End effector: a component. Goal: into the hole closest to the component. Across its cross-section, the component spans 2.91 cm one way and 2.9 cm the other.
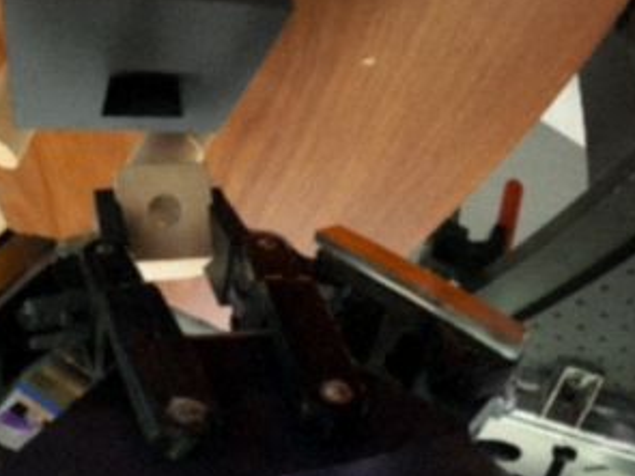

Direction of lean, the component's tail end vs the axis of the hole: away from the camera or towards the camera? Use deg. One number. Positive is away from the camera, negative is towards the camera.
0

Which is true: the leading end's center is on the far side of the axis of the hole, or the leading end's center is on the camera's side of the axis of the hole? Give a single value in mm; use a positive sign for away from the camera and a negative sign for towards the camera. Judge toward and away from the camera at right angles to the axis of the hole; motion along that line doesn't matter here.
0.5

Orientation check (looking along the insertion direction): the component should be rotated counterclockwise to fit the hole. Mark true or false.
False

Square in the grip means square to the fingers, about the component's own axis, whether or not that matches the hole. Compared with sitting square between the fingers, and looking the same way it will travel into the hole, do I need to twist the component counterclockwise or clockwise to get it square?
clockwise
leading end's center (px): [157, 180]
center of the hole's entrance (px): [149, 96]
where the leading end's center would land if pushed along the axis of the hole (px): [150, 97]
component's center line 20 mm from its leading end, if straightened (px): [161, 239]
